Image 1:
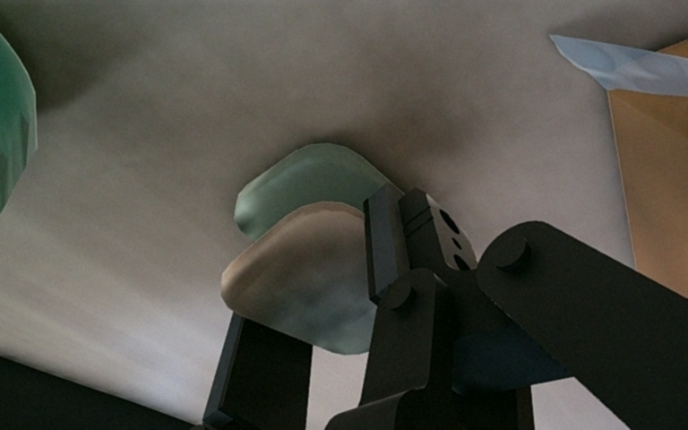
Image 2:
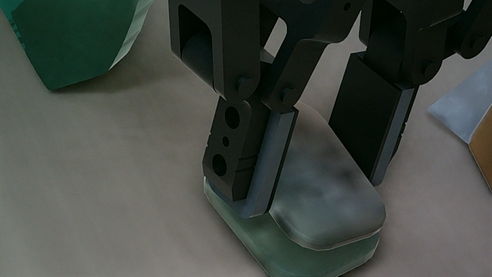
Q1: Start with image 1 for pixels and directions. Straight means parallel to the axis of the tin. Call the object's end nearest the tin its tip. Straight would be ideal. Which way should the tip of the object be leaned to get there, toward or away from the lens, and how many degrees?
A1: Toward the lens, 6°
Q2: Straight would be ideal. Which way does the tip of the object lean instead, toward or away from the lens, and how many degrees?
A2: Away from the lens, 6°
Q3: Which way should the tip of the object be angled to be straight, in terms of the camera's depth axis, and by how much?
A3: Toward the camera, 6°
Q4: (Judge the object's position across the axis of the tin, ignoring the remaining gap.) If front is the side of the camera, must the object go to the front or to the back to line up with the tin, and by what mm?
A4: To the front, 0.7 mm.
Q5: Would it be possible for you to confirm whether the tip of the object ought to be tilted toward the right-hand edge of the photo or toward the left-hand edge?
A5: It ought to be tilted toward the right-hand edge.
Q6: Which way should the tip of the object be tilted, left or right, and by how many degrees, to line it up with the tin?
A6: Right, 14 degrees
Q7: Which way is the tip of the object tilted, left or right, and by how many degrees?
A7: Left, 14 degrees
